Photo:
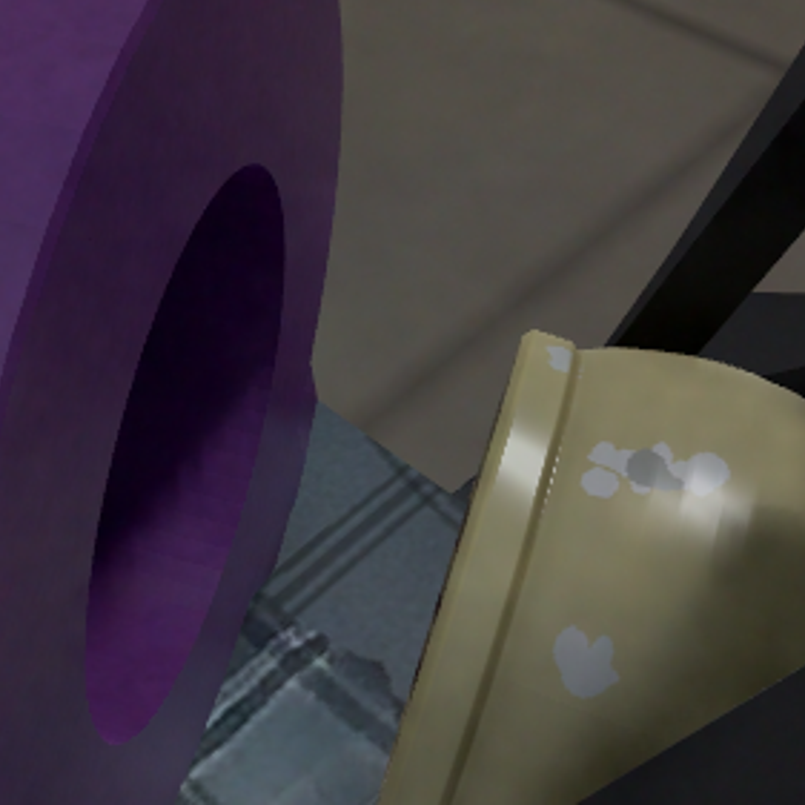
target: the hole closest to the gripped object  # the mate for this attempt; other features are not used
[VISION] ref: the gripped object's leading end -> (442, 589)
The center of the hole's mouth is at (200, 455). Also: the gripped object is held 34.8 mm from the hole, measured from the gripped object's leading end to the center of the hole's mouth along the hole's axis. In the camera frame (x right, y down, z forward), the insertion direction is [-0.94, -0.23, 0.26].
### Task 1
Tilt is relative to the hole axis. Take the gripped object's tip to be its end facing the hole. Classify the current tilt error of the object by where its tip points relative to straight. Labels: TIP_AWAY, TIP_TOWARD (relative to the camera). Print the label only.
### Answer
TIP_TOWARD
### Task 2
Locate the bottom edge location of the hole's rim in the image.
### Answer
(125, 742)
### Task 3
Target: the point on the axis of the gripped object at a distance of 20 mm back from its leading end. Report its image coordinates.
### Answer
(596, 640)
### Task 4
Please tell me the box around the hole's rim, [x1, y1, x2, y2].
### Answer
[84, 164, 285, 743]
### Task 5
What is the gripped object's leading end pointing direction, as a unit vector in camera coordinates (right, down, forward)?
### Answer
[-0.93, -0.29, 0.22]
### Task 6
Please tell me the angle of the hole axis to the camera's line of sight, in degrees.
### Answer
76.8
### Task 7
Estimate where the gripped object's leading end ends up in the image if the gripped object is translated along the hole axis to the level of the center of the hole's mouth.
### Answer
(190, 521)
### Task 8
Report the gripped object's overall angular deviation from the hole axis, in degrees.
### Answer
4.0
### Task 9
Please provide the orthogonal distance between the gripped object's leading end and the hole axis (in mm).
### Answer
9.9
